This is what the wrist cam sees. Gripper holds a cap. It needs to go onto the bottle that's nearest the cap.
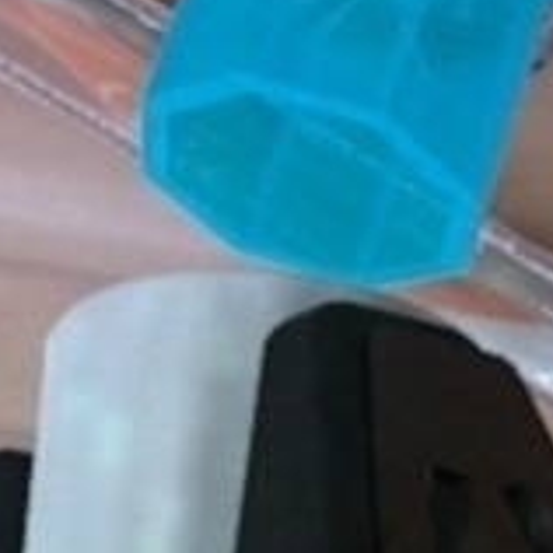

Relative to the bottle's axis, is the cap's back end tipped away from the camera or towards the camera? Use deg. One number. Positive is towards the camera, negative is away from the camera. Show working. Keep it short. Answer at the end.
If it were straight, the cap would be seen about 64° from end-on
It's seen about 66° from end-on
Its back end leans 66 - 64 = 2° away from the camera, so its leading end points towards the camera
Answer: -2

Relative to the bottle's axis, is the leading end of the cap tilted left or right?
Left

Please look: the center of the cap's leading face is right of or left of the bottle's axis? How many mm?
Right, 1.7 mm

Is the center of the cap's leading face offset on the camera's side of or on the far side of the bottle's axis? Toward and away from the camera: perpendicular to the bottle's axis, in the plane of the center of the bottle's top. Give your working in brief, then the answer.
Leading end at (276, 369), bottle at (305, 187)
Gap along the axis ≈ 5.2 mm
Pushed straight on, it lands at (306, 285)
Its miss has a component of 91.9 px away from the camera
Scale that way ≈ 9.72 px/mm
Offset = 91.9 / 9.72 = 9.5 mm
Answer: Far side

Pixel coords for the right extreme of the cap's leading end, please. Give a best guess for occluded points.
(497, 402)

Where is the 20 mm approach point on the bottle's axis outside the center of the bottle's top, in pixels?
(175, 548)

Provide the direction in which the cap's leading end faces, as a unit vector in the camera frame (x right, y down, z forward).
[0.04, -0.92, 0.38]
